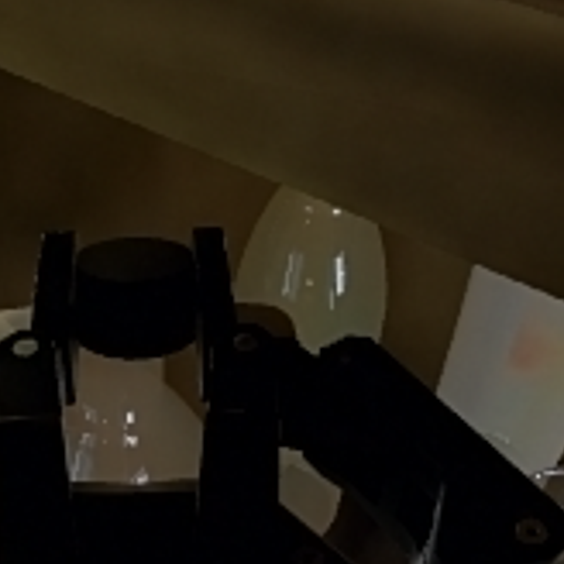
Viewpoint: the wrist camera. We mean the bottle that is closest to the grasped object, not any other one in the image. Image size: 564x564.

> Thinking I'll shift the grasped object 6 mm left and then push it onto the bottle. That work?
No. Tilt the grasped object's rear end 16.4 degrees towards the camera, pivoting on its lower end. Then make that move, and slide it straight on.
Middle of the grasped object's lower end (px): (136, 330)
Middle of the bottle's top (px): (111, 347)
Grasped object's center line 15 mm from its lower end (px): (134, 273)
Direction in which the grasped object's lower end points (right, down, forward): [0.02, 0.97, 0.23]
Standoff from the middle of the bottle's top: 5 mm
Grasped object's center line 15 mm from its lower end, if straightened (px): (135, 282)
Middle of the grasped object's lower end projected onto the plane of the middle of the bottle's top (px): (137, 345)
